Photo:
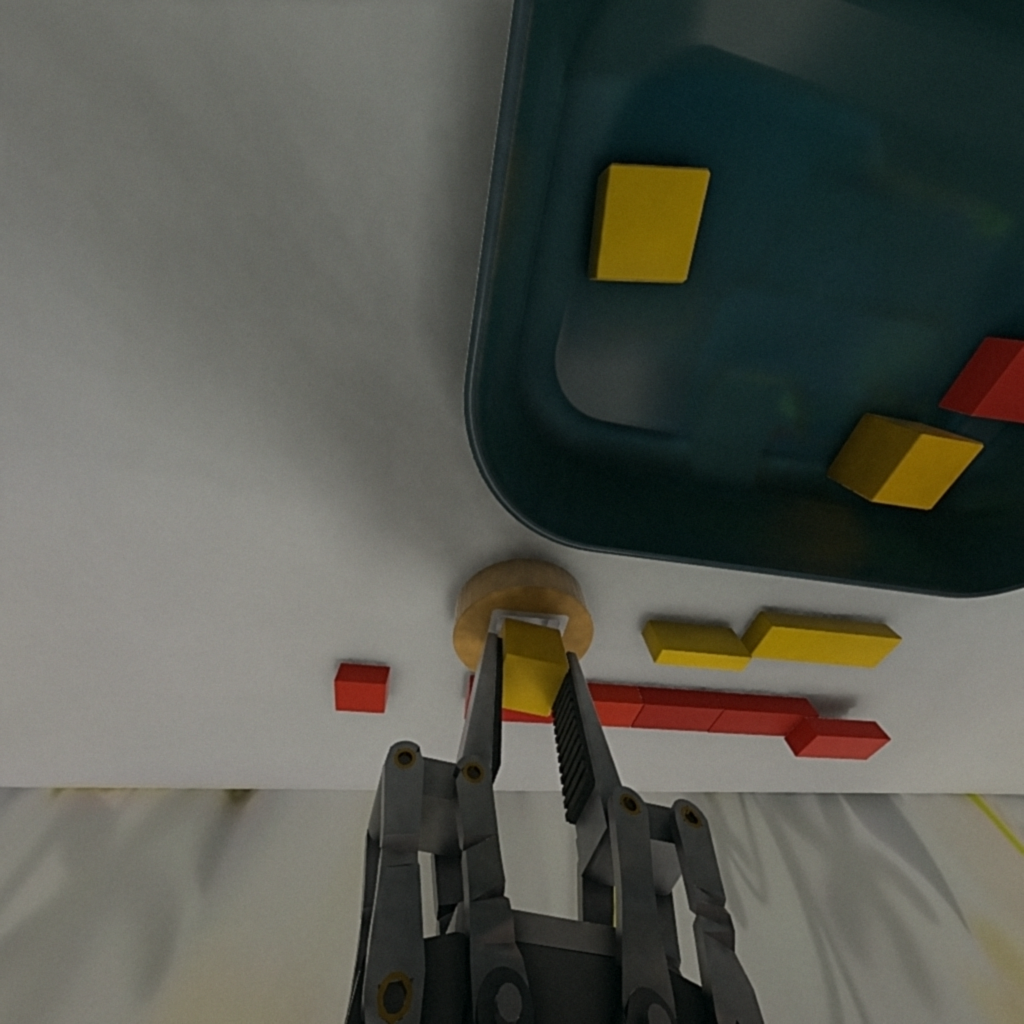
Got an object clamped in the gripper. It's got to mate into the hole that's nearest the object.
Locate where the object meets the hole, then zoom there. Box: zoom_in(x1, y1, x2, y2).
zoom_in(450, 550, 620, 720)
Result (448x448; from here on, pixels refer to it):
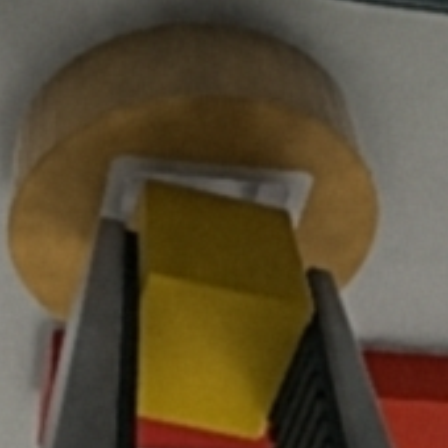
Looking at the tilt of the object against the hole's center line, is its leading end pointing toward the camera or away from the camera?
Away
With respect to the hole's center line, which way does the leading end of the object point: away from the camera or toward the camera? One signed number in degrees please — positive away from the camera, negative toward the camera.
11.9
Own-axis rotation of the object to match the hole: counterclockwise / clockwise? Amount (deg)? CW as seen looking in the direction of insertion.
Counterclockwise, 6.3°
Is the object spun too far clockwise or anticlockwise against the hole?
clockwise
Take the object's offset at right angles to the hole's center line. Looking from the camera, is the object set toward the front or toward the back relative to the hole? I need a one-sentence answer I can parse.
It is set toward the front.
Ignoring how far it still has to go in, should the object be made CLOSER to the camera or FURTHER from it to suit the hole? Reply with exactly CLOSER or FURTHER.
FURTHER
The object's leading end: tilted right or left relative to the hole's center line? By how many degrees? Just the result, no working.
Right, 0.4°
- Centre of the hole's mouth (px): [194, 237]
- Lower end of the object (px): [195, 254]
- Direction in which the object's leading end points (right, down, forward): [-0.03, -0.33, 0.94]
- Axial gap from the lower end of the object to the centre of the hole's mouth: 6.0 mm
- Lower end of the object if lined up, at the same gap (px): [197, 262]
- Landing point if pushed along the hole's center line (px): [193, 229]
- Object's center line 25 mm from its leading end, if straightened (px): [208, 375]
